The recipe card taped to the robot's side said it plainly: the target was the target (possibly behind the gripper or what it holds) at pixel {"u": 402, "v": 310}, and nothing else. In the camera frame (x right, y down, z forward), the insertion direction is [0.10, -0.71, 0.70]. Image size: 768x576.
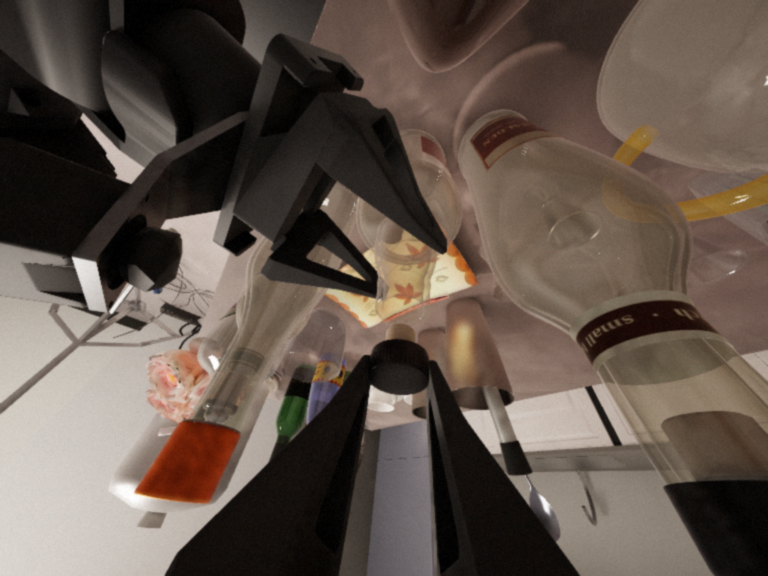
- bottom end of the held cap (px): (400, 332)
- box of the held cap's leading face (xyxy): [386, 322, 415, 341]
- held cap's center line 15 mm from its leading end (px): (399, 356)
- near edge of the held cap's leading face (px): (401, 322)
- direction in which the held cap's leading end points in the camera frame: [0.10, -0.63, 0.77]
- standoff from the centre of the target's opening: 9.2 mm
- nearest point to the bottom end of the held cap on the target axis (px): (401, 324)
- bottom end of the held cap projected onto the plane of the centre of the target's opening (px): (401, 318)
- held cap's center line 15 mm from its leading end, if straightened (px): (399, 358)

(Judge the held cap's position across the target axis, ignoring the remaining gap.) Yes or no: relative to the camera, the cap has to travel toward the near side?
Yes

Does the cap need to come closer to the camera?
Yes.

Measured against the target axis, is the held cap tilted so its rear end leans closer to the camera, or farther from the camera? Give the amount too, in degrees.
6° closer

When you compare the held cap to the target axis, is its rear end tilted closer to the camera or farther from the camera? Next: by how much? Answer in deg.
6° closer
